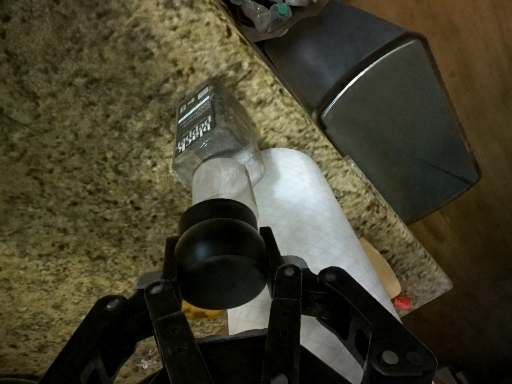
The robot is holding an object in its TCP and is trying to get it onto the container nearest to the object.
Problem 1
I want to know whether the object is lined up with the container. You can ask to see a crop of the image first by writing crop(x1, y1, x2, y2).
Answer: crop(150, 170, 320, 340)
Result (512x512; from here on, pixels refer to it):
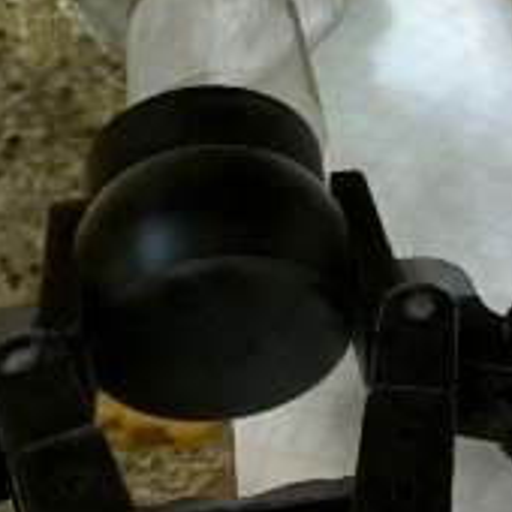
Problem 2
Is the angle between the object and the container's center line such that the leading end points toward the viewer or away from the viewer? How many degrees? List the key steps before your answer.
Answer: If it were straight, the object would be seen about 42° from end-on
It's seen about 46° from end-on
Its rear end leans 46 - 42 = 4° away from the viewer, so its leading end points toward the viewer
Answer: toward, 4°
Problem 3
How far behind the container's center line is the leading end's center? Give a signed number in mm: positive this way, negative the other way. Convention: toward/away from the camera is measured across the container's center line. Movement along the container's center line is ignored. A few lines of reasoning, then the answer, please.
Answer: Leading end at (204, 173), container at (229, 148)
Gap along the axis ≈ 9.3 mm
Pushed straight on, it lands at (201, 143)
Its miss has a component of 8.3 px toward the viewer
Scale that way ≈ 3.66 px/mm
Offset = 8.3 / 3.66 = 2.3 mm
Answer: -2.3
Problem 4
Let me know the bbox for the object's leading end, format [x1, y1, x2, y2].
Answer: [82, 83, 321, 250]
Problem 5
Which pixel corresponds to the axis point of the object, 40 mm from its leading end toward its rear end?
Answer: (221, 342)
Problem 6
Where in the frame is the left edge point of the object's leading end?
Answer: (83, 188)
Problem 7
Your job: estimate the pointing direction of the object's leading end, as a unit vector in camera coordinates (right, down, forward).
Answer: [-0.16, -0.65, 0.75]
